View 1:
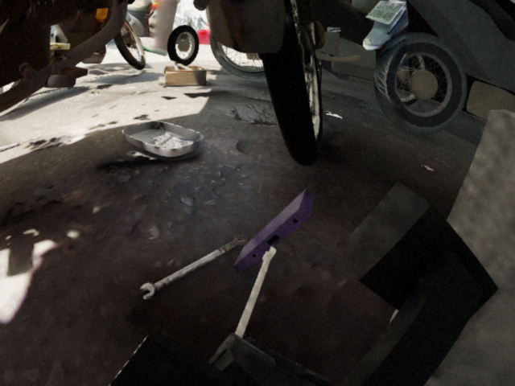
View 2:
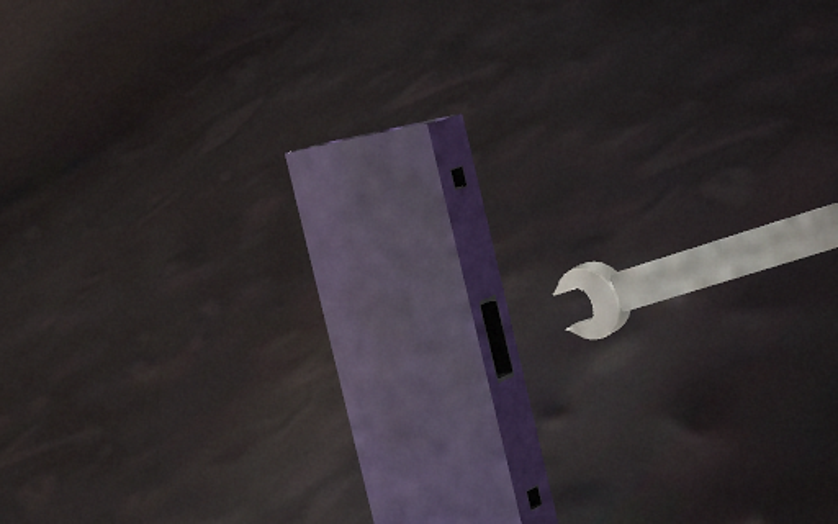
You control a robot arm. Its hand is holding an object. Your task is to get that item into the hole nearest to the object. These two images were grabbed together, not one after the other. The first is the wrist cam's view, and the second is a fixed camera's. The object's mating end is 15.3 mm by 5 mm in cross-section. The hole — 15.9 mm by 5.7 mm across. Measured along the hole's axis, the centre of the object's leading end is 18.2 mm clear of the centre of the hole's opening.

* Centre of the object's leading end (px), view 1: (270, 249)
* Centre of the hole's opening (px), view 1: (273, 240)
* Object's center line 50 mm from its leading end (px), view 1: (257, 285)
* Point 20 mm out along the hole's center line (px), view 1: (267, 252)
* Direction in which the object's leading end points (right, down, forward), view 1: [0.25, -0.38, 0.89]
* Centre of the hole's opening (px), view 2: (496, 338)
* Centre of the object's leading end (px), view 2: (564, 309)
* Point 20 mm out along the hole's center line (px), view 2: (574, 327)
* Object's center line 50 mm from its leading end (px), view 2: (764, 247)
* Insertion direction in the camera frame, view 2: [-0.77, 0.13, 0.62]
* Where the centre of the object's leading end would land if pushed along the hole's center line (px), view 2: (493, 319)
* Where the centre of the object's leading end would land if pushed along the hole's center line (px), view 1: (275, 238)
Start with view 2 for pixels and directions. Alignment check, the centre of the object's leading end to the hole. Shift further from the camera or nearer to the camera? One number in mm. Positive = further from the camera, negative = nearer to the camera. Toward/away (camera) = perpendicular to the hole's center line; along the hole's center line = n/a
0
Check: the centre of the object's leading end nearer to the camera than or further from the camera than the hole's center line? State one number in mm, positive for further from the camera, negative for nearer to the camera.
0
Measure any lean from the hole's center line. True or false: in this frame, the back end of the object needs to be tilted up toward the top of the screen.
False
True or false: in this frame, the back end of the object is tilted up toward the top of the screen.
True
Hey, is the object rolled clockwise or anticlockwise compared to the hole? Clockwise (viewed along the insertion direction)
Anticlockwise
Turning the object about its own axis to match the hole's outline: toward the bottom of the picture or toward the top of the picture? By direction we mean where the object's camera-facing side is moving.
Up
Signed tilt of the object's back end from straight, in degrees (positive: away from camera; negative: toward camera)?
-2°
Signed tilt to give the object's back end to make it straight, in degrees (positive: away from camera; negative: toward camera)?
+2°
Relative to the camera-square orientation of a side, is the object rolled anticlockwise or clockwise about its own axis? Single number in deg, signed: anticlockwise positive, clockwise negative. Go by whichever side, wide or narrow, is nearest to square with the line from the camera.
7
